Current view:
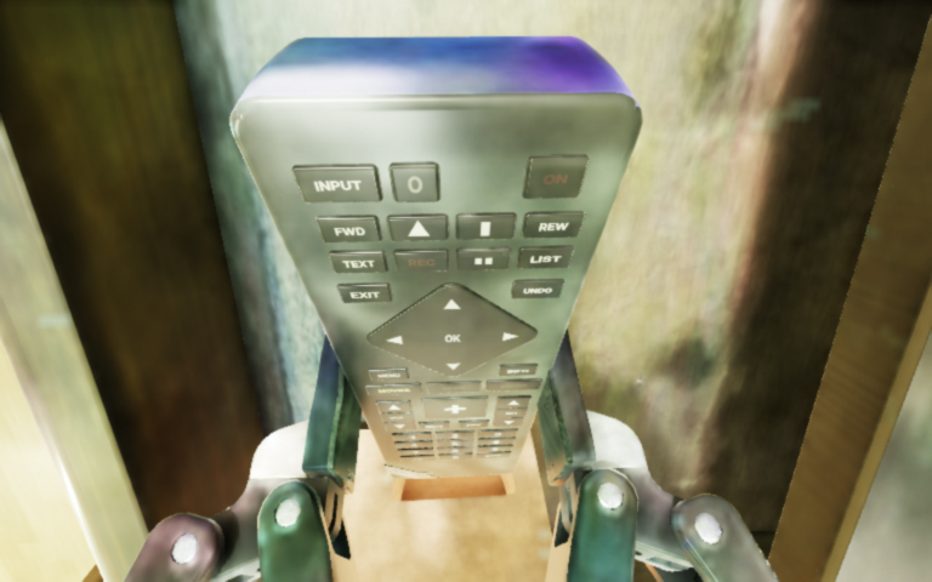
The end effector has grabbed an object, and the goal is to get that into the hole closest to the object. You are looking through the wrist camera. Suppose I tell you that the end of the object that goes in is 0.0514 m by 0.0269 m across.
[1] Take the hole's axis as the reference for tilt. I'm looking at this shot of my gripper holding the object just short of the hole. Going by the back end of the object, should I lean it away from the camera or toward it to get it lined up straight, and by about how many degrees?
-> Away from the camera, 16°
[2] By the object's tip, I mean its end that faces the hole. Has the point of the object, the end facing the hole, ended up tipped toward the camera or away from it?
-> Away from it
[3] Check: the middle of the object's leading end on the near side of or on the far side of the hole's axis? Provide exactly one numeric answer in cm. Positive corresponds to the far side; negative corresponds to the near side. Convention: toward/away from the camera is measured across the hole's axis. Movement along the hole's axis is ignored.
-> 0.0
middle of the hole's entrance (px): [453, 467]
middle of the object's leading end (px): [452, 445]
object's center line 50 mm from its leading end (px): [450, 398]
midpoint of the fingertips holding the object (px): [448, 332]
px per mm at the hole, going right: 2.2
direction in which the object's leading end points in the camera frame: [-0.01, 0.61, 0.79]
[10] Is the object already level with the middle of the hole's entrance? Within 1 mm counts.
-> no
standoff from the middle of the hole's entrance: 1.7 cm
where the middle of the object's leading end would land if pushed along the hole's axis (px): [453, 467]
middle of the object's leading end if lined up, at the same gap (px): [452, 445]
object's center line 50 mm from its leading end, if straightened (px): [450, 364]
